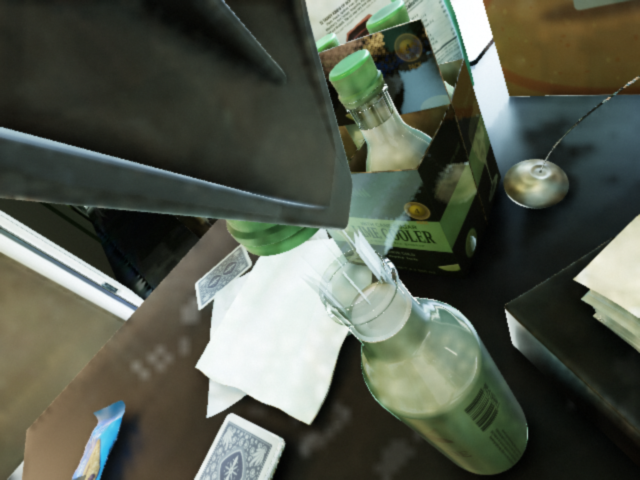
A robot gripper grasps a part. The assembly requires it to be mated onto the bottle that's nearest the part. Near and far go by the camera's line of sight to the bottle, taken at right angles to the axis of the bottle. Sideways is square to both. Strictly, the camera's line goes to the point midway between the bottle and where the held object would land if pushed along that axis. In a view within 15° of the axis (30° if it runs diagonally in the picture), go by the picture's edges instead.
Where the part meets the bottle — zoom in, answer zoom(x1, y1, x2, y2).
zoom(220, 160, 390, 330)
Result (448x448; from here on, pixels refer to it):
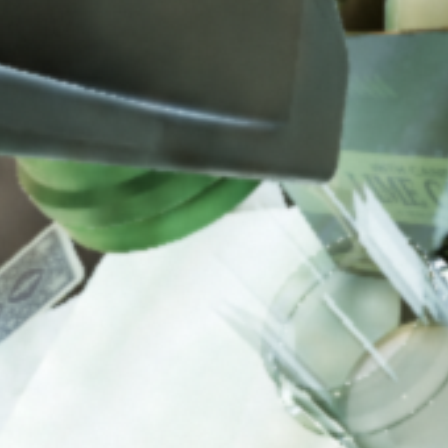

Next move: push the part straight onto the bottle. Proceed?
No. Tilt the part's tail end 8° left and 5° away from the camera, pivoting on its lower end. Move the part 2.3 mm right. Then push it straight on.
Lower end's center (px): [174, 153]
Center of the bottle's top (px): [286, 244]
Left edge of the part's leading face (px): [64, 230]

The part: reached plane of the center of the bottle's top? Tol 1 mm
No
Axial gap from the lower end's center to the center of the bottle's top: 17.8 mm
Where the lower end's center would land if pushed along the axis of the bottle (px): [272, 261]
